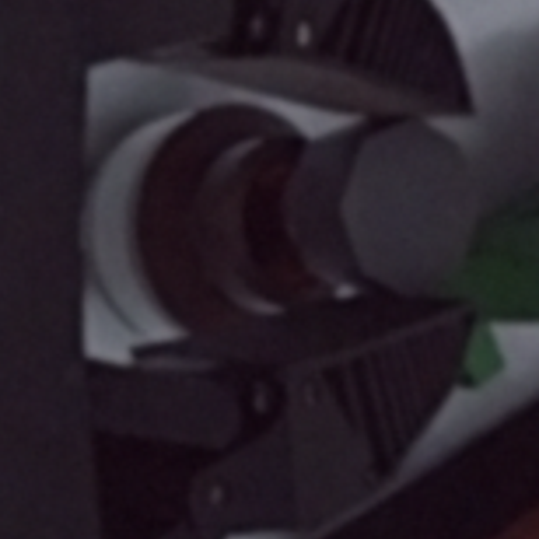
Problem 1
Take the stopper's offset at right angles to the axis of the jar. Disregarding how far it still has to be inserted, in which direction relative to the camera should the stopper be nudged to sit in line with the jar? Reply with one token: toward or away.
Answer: toward
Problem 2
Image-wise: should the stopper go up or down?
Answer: Down
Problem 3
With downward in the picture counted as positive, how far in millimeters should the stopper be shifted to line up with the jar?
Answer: +2.5 mm
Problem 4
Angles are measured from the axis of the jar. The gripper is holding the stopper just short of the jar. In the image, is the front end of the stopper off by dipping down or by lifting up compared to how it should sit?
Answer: up
